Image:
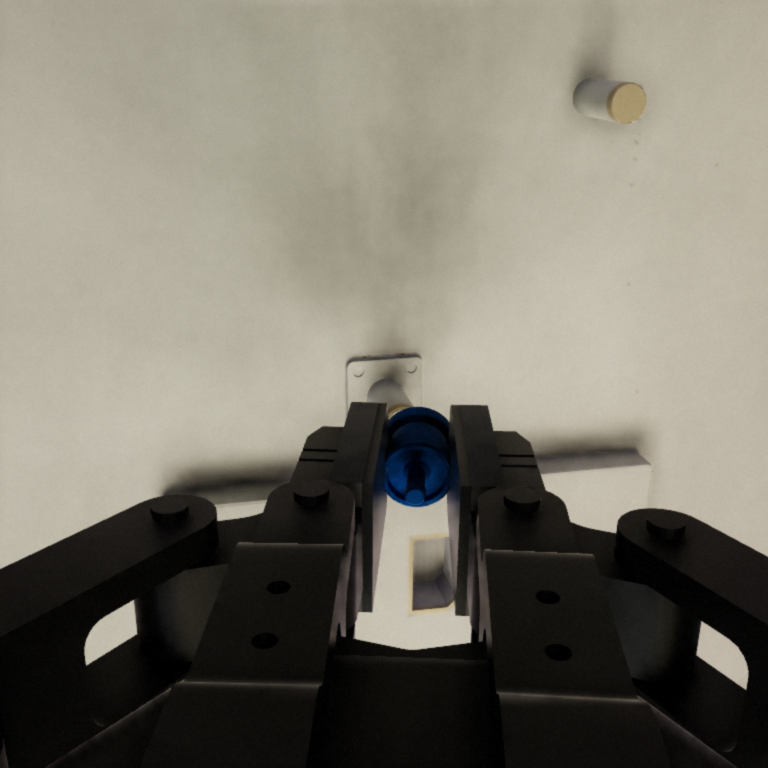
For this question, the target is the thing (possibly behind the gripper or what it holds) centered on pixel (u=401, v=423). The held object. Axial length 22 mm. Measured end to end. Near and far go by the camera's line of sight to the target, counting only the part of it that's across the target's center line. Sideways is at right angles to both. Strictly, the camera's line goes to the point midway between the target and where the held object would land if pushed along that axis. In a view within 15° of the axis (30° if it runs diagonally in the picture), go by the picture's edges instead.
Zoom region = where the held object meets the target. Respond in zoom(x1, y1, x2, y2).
zoom(310, 360, 500, 550)
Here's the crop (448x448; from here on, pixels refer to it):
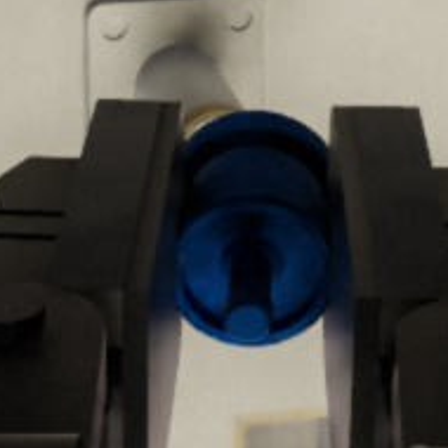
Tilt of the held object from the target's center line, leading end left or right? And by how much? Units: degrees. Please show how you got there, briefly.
Leading end at (256, 181)
20 mm back along its center line: (250, 308)
If it were straight, that would be at (322, 295)
The difference has a component of 68.8 px left
At about 13.46 px/mm, that's 68.8 / 13.46 = 5.1 mm
Its tail end leans asin(5.1 / 20) = 15° that way, so its leading end points right
Final answer: Right, 15°
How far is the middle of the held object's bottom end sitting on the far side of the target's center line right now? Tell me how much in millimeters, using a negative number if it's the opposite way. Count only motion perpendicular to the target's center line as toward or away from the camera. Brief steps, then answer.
Leading end at (256, 181), target at (216, 150)
Gap along the axis ≈ 11.8 mm
Pushed straight on, it lands at (224, 125)
Its miss has a component of 17.9 px closer to the camera
Scale that way ≈ 10.01 px/mm
Offset = 17.9 / 10.01 = 1.8 mm
Final answer: -1.8
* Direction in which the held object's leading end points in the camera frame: [0.06, -0.42, 0.91]
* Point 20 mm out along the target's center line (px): (272, 253)
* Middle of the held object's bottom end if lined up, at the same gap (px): (248, 208)
